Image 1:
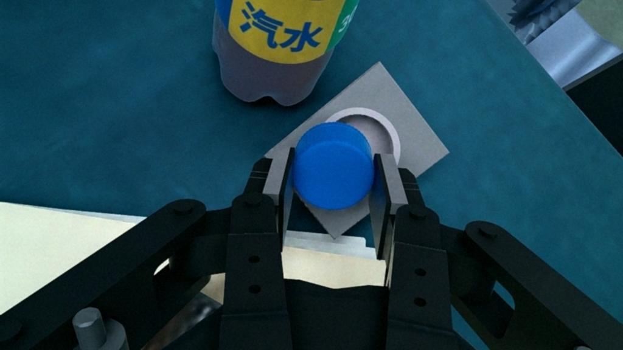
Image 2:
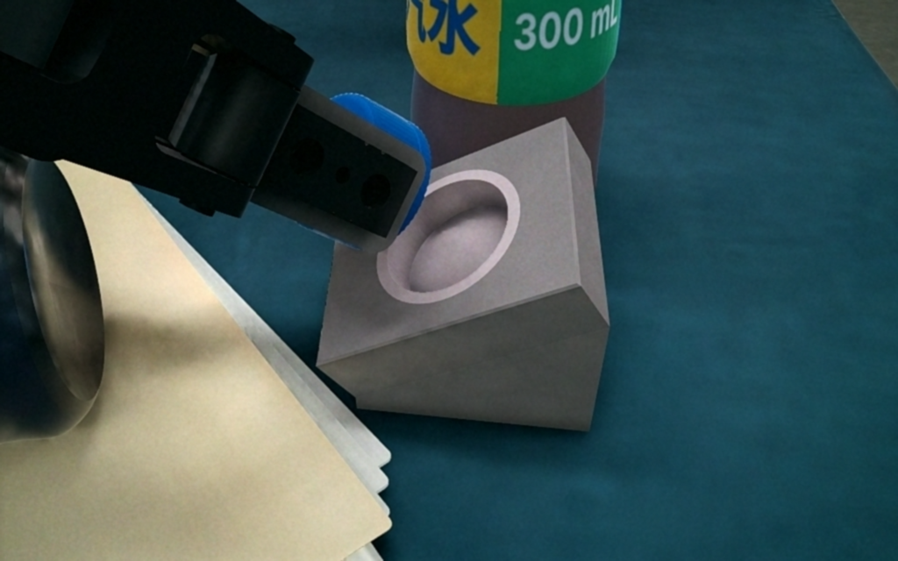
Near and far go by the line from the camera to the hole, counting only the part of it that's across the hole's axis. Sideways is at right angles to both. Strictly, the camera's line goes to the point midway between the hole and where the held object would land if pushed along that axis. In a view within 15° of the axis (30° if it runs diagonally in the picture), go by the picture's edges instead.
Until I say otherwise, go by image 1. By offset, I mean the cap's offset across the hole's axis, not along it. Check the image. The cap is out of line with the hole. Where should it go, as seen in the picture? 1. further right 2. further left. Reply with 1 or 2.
1
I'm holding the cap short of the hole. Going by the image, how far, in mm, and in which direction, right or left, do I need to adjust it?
10.5 mm, right
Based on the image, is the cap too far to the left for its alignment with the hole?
Yes
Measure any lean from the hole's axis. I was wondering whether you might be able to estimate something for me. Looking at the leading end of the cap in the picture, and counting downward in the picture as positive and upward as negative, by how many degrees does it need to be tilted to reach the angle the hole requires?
+19°
